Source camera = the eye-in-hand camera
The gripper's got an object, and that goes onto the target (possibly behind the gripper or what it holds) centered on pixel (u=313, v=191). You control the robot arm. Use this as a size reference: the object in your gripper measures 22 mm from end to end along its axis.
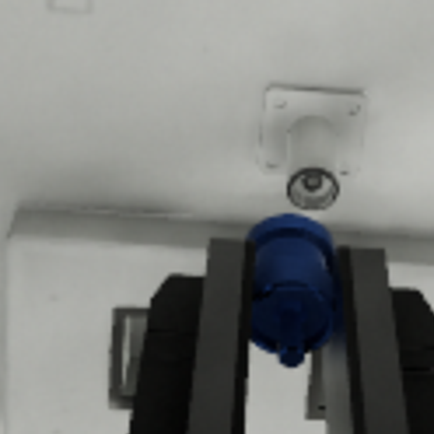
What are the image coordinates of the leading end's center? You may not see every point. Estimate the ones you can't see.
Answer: (288, 250)
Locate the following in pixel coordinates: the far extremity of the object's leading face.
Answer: (288, 288)
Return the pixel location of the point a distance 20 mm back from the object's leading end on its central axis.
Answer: (289, 346)
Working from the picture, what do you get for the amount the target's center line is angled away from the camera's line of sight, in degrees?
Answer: 37°
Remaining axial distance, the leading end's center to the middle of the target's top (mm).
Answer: 10.4 mm
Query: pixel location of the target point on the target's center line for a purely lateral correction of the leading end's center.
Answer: (313, 233)
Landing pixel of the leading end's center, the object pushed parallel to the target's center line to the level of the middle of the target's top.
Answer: (289, 207)
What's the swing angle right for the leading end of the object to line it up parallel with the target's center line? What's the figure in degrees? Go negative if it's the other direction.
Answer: 1
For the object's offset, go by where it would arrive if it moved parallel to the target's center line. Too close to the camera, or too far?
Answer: Too far.
